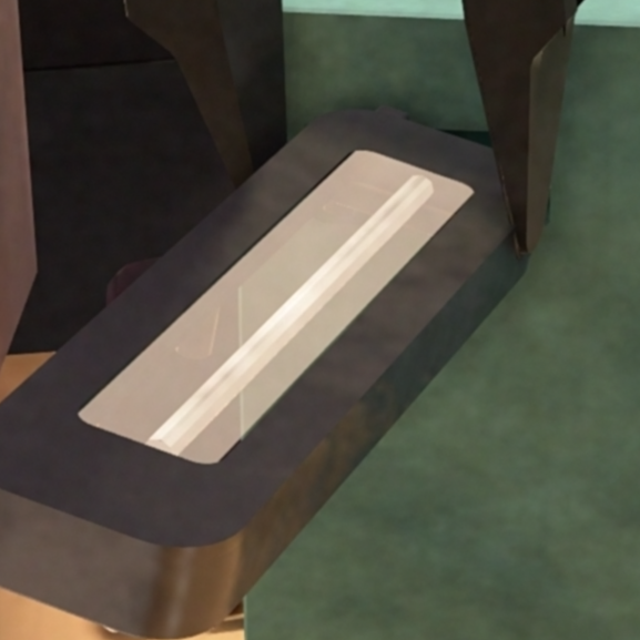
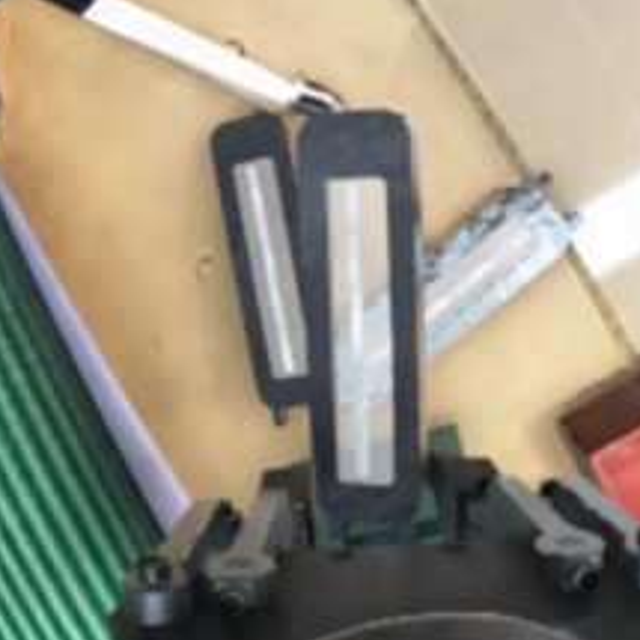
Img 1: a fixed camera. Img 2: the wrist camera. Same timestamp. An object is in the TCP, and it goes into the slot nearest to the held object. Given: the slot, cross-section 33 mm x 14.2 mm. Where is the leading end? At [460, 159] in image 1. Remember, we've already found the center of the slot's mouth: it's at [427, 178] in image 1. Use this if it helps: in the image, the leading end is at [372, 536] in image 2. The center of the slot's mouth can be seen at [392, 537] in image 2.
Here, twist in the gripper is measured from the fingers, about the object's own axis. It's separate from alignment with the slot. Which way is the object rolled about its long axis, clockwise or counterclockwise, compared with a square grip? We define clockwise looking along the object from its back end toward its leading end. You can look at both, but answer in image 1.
clockwise
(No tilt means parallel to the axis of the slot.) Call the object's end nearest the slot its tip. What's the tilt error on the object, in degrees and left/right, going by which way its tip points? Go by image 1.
13° right
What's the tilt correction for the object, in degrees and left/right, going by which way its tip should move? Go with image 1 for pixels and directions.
13° left
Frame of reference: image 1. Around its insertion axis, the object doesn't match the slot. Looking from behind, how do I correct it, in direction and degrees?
Counter-clockwise by 11°
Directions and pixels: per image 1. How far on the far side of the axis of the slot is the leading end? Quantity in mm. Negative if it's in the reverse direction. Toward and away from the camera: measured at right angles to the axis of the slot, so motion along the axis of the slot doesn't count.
-5.6
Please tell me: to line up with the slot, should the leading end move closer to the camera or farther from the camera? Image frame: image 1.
farther
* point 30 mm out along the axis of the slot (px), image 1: [400, 265]
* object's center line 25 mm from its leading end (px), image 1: [393, 227]
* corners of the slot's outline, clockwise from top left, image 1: [303, 123], [551, 134], [549, 233], [304, 222]
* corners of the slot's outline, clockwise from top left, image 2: [342, 538], [443, 515], [445, 534], [338, 559]
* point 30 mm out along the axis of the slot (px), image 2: [366, 448]
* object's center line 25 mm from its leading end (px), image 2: [370, 458]
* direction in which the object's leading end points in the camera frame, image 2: [0.05, 0.99, 0.15]
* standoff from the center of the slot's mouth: 3.9 mm
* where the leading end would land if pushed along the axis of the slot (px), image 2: [376, 547]
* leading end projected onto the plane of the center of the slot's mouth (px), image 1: [463, 148]
